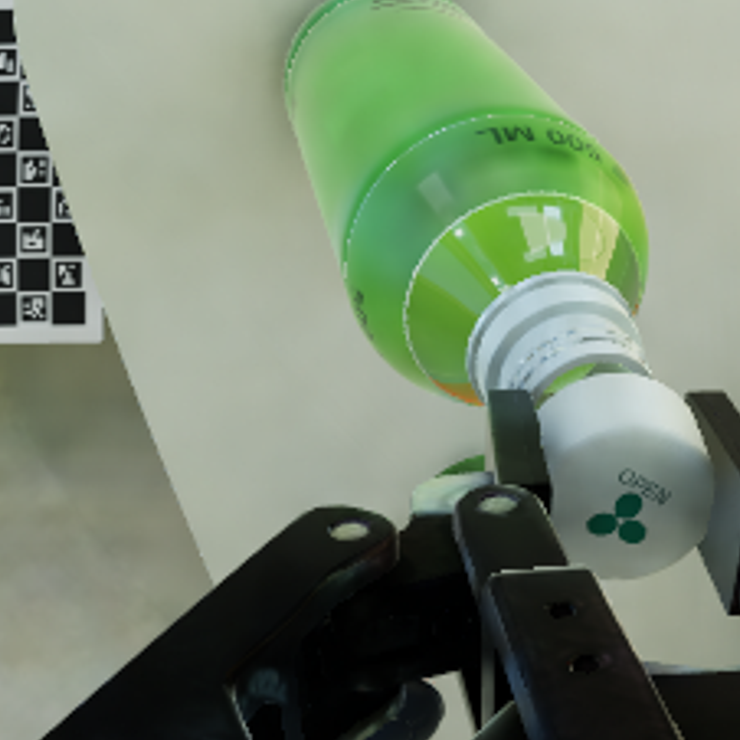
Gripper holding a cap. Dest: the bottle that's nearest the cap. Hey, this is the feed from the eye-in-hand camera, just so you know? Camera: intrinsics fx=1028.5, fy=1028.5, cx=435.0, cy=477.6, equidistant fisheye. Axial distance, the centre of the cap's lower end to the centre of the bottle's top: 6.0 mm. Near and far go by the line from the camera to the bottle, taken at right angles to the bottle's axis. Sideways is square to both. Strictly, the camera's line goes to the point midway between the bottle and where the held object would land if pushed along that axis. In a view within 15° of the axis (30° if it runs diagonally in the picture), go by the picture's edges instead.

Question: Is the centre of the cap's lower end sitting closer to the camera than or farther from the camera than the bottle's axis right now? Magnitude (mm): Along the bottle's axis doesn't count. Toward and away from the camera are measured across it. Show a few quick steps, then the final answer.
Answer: Leading end at (609, 449), bottle at (590, 414)
Gap along the axis ≈ 6.0 mm
Pushed straight on, it lands at (597, 428)
Its miss has a component of 15.5 px farther from the camera
Scale that way ≈ 4.41 px/mm
Offset = 15.5 / 4.41 = 3.5 mm
Final answer: Farther, 3.5 mm
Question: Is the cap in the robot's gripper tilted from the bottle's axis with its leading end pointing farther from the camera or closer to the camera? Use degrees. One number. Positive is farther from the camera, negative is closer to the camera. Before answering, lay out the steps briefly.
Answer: If it were straight, the cap would be seen about 43° from end-on
It's seen about 33° from end-on
Its tail end leans 43 - 33 = 10° closer to the camera, so its leading end points farther from the camera
Final answer: 10
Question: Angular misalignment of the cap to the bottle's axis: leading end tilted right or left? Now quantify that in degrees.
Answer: Right, 8°
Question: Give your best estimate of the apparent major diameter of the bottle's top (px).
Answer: 147 px
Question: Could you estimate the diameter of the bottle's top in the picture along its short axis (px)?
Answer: 111 px
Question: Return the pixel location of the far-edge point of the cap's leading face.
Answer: (643, 513)
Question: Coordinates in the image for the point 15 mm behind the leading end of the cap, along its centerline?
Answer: (623, 501)
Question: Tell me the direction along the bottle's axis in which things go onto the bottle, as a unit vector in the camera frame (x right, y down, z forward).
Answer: [-0.22, -0.62, 0.76]
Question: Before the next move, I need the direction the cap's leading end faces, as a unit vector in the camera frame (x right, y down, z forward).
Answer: [0.00, -0.55, 0.83]
